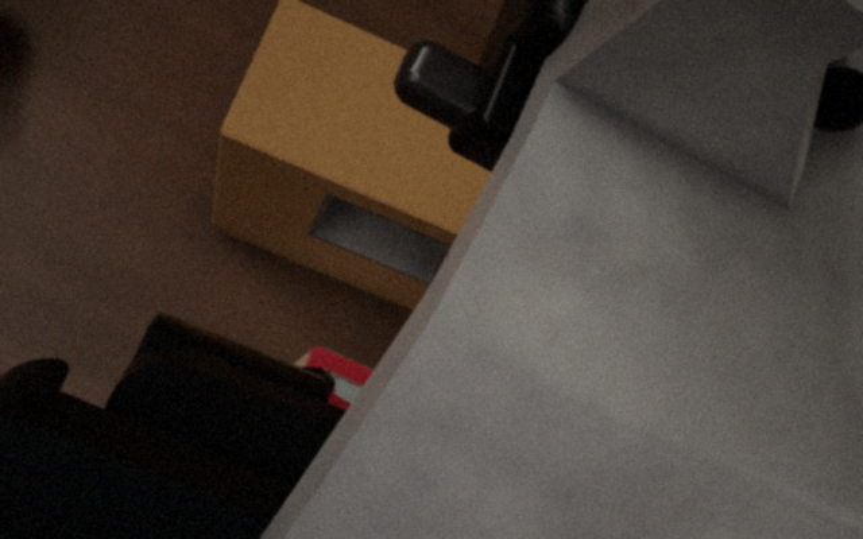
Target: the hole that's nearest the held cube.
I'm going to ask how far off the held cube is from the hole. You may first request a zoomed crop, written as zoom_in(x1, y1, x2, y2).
zoom_in(200, 70, 660, 530)
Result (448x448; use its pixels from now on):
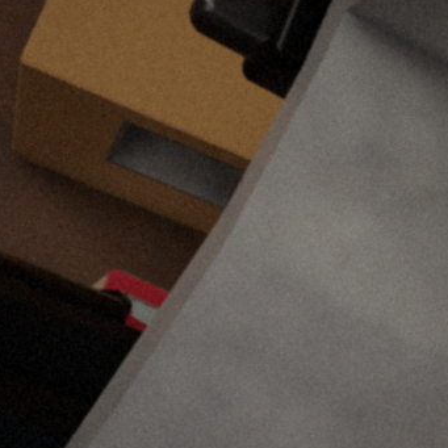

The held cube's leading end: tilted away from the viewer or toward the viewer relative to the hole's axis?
away

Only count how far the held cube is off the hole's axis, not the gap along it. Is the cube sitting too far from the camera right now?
No

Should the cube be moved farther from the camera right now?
Yes

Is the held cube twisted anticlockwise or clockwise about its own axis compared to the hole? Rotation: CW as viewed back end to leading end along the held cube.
clockwise

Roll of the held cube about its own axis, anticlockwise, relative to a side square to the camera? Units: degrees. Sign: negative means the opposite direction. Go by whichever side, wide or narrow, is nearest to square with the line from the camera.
-13

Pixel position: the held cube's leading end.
[157, 310]

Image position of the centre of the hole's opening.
[180, 169]

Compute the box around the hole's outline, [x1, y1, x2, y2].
[110, 124, 260, 207]

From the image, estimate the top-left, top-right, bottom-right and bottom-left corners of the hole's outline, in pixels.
[129, 124], [260, 179], [224, 207], [110, 160]

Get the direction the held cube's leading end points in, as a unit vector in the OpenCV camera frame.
[0.31, -0.86, 0.42]

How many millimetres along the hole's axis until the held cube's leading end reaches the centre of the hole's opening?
36.6 mm

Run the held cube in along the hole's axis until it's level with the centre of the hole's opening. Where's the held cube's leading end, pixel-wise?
[215, 154]
